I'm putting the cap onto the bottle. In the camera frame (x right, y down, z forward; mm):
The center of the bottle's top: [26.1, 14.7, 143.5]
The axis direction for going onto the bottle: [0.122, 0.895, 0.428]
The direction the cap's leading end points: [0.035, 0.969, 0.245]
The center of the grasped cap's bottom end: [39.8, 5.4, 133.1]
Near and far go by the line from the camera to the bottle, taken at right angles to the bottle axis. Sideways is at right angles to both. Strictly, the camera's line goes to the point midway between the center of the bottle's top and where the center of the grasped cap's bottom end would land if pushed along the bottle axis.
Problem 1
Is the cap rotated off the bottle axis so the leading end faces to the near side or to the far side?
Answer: Near side

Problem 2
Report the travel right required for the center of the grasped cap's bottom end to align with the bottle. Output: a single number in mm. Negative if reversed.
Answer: -16

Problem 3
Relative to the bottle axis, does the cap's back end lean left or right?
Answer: Right

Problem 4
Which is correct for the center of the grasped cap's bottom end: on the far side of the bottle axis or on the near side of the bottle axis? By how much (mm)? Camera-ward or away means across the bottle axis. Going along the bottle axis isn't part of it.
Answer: Near side, 2 mm
